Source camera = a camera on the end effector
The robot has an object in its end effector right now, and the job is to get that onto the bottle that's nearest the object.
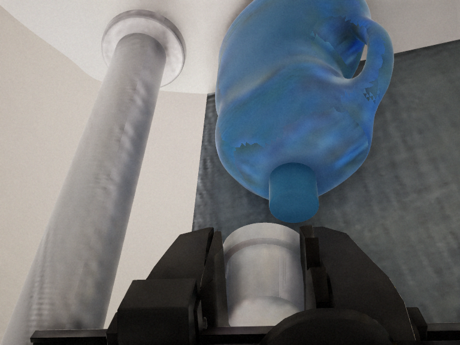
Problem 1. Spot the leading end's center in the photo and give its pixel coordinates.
(264, 252)

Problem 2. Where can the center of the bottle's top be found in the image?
(294, 207)

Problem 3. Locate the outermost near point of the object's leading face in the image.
(263, 221)

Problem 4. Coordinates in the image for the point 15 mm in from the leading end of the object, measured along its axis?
(265, 294)

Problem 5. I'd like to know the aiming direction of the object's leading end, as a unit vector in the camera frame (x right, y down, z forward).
[0.05, -0.63, 0.77]

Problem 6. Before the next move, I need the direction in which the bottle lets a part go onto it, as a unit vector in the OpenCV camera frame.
[0.05, -0.69, 0.73]

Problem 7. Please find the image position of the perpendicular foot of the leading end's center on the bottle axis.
(296, 246)

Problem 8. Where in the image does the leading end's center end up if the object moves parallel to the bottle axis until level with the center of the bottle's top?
(264, 213)

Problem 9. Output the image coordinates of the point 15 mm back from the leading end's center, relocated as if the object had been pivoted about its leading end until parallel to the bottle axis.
(265, 296)

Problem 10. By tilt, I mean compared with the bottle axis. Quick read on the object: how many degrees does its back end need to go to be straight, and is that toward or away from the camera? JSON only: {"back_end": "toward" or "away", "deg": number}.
{"back_end": "away", "deg": 4}

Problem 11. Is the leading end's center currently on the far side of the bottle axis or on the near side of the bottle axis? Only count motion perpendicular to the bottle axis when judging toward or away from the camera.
Far side

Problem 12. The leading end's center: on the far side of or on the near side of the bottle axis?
Far side

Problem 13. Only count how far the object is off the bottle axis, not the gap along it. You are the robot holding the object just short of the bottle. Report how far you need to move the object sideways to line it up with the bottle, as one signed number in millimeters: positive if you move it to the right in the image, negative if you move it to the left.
+9 mm
